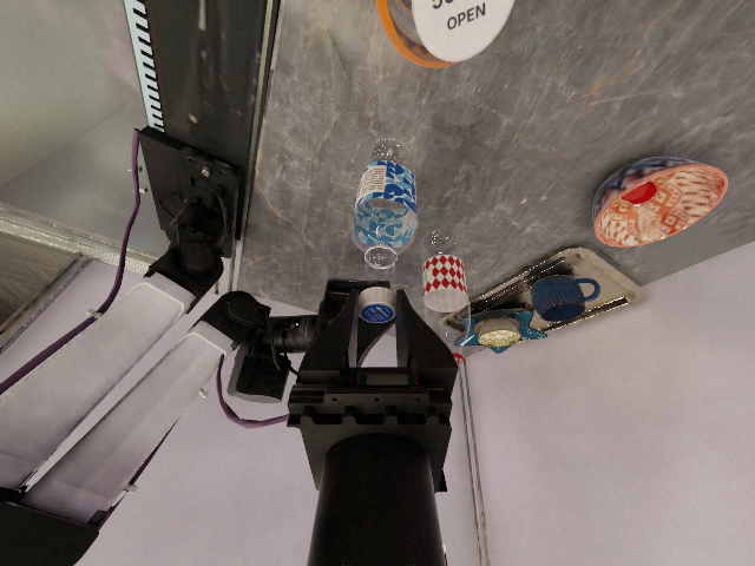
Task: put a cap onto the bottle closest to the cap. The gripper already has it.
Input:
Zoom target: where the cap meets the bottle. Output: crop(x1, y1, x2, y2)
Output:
crop(310, 220, 430, 340)
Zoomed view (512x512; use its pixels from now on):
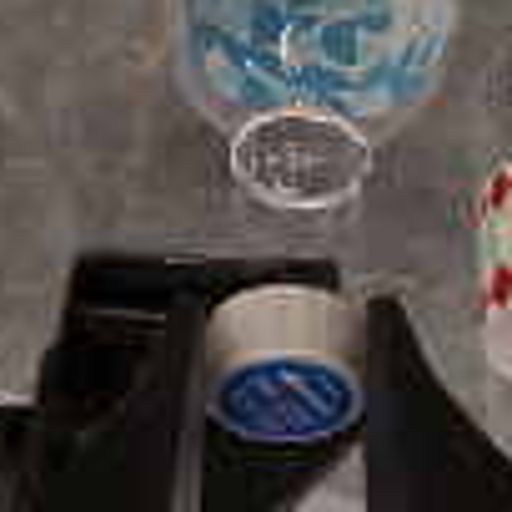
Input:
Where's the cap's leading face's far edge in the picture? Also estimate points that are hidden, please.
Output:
(282, 380)
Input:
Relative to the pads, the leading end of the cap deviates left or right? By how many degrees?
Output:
0°
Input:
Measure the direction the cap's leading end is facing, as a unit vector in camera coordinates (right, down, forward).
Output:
[0.00, -0.76, 0.64]
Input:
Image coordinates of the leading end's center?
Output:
(286, 335)
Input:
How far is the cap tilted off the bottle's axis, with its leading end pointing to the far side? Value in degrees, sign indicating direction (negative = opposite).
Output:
+4
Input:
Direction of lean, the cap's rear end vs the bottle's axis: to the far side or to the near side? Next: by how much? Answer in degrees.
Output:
4° to the near side
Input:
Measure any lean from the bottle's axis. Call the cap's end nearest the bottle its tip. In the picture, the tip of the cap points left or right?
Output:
left
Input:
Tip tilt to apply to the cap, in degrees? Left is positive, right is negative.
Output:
-4°
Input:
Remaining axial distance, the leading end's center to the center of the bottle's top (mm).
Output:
28.3 mm
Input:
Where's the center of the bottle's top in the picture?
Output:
(295, 219)
